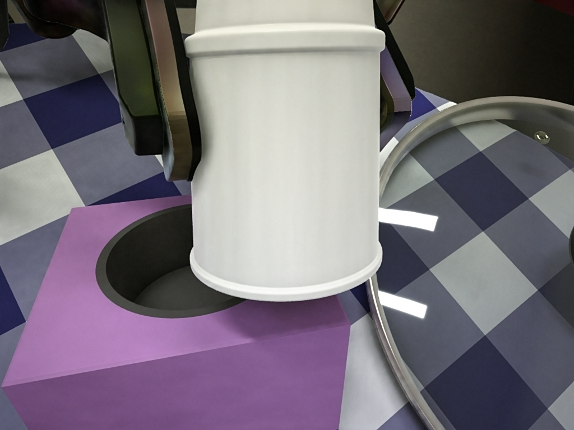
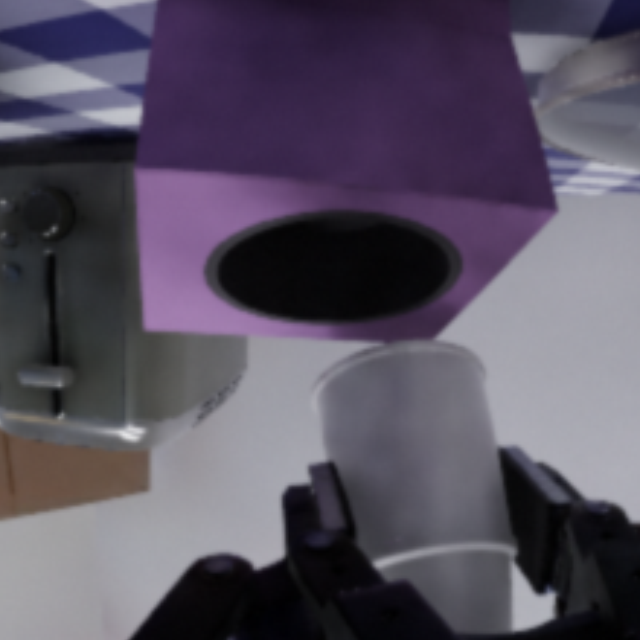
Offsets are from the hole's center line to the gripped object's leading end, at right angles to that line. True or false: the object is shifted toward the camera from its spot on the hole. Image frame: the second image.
False
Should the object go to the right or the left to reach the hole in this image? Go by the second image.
The left
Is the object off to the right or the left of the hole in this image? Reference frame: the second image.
The right
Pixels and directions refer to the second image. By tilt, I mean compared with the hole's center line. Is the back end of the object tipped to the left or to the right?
right
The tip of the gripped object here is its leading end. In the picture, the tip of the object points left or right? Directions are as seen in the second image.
left
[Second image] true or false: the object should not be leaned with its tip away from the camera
true
